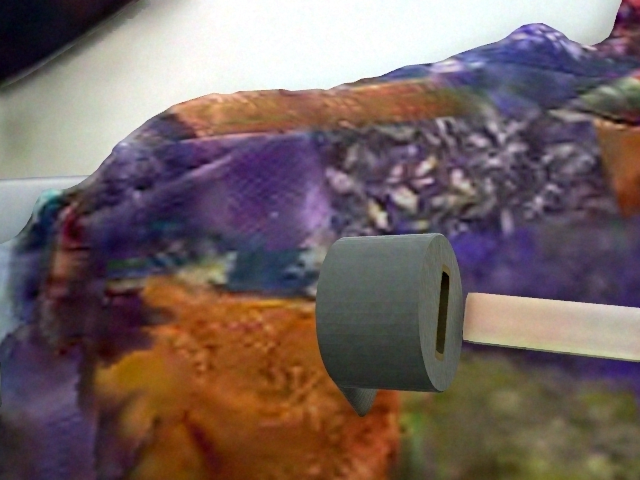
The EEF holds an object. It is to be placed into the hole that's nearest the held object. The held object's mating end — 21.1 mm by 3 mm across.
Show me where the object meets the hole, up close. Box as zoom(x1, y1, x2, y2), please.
zoom(340, 180, 640, 480)
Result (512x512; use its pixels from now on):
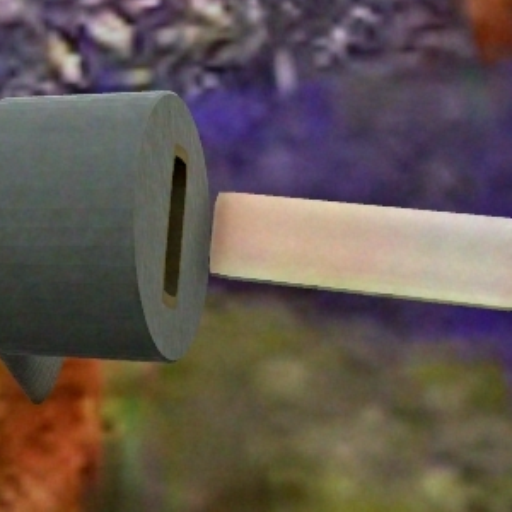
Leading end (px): (210, 232)
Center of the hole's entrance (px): (175, 225)
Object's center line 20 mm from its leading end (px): (313, 243)
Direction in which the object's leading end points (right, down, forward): [-0.95, -0.07, 0.30]
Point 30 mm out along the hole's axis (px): (341, 226)

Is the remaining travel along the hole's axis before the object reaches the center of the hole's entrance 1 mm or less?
Yes
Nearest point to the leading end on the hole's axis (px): (180, 225)
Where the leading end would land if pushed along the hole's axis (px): (205, 232)

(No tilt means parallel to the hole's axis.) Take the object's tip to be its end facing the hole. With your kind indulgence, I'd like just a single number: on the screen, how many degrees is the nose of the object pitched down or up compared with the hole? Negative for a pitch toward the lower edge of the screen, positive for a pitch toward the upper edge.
+6°

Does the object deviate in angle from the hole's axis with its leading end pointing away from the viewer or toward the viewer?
Toward

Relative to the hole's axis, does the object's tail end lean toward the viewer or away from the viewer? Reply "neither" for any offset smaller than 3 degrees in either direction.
Away

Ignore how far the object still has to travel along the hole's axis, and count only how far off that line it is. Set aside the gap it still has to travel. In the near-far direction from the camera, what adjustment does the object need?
Move it nearer the camera.

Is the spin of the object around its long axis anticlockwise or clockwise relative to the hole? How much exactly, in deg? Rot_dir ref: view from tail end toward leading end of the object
20 degrees clockwise

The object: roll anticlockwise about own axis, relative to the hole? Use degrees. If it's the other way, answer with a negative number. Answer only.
-20
